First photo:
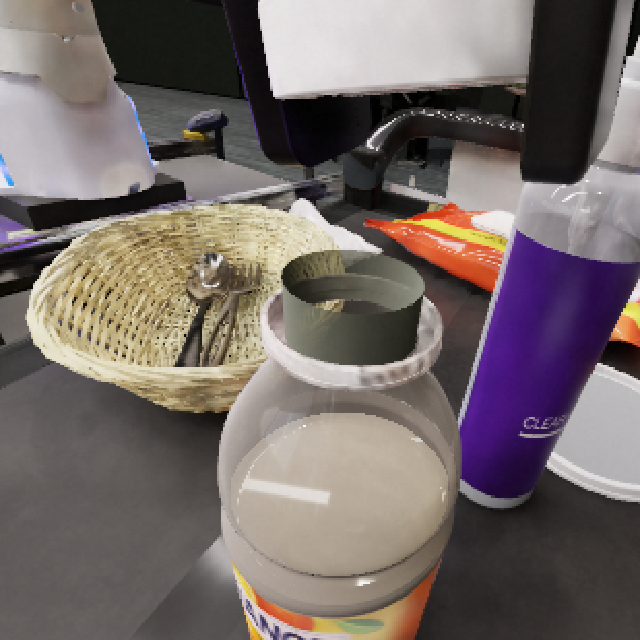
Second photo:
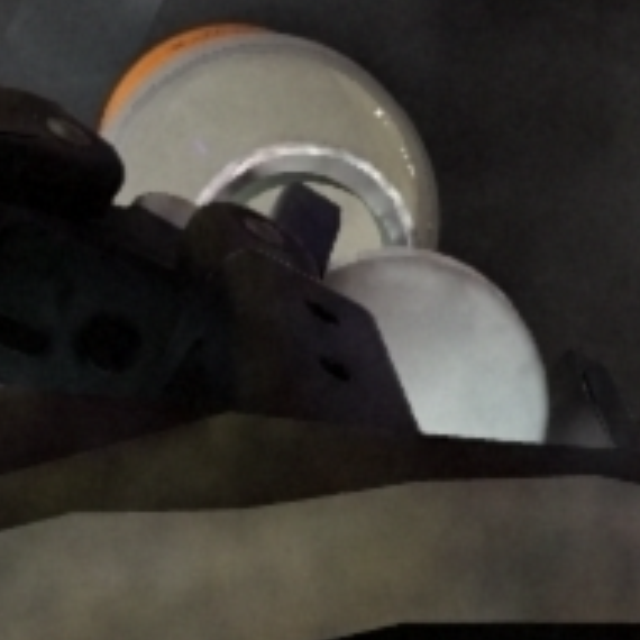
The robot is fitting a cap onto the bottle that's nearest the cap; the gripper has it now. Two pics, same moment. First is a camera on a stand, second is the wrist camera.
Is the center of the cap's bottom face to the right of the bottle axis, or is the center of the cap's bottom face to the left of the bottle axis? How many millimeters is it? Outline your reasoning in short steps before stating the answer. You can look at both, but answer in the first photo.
Leading end at (413, 90), bottle at (356, 312)
Gap along the axis ≈ 37.4 mm
Pushed straight on, it lands at (386, 336)
Its miss has a component of 31.3 px to the right
Scale that way ≈ 5.37 px/mm
Offset = 31.3 / 5.37 = 5.8 mm
So: right, 5.8 mm
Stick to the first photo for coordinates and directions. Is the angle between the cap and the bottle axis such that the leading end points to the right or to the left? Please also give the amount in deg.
right, 11°
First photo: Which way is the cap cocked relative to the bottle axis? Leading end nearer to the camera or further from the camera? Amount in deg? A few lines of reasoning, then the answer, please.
If it were straight, the cap would be seen about 86° from end-on
It's seen about 91° from end-on
Its rear end leans 91 - 86 = 5° further from the camera, so its leading end points nearer to the camera
So: nearer, 5°
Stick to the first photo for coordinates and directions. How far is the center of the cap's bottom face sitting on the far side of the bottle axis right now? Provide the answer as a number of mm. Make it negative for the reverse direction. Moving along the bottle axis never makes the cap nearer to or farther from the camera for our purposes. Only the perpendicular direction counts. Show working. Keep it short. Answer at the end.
The first photo: leading end at (413, 90), bottle at (356, 312)
The second photo: leading end at (392, 397), bottle at (303, 269)
Let g be the gap along the axis, d the offset away from the first photo's camera, and s the offset to the right in the first photo
s ≈ 5.8 mm
In the first photo it looks 28.5 mm out along the axis: 0.86 g + 0.5 d - 0.02 s = 28.5
In the second photo it looks 18.2 mm out along the axis: 0.24 g - 0.8 d + 0.54 s = 18.2
Solving: g = 37.7 mm, d = -7.5 mm
So: -7.5
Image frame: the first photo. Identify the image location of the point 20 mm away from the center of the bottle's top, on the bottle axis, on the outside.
(363, 207)
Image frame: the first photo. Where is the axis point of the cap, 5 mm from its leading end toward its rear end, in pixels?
(411, 40)
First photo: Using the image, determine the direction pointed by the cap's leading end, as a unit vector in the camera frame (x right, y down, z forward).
[0.06, 0.83, 0.55]
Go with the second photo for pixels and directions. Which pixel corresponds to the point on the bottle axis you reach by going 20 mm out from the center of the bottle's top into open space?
(323, 301)
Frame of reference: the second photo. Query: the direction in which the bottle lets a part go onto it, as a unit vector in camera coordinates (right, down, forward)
[-0.16, -0.10, 0.98]
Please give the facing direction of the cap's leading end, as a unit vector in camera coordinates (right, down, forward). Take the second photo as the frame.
[0.02, -0.01, 1.00]
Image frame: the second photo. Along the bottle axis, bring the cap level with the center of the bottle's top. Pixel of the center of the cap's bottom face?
(341, 320)
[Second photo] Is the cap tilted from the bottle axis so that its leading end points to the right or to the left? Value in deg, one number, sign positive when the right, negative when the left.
+11
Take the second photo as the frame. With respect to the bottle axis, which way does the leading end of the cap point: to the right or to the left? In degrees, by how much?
right, 11°
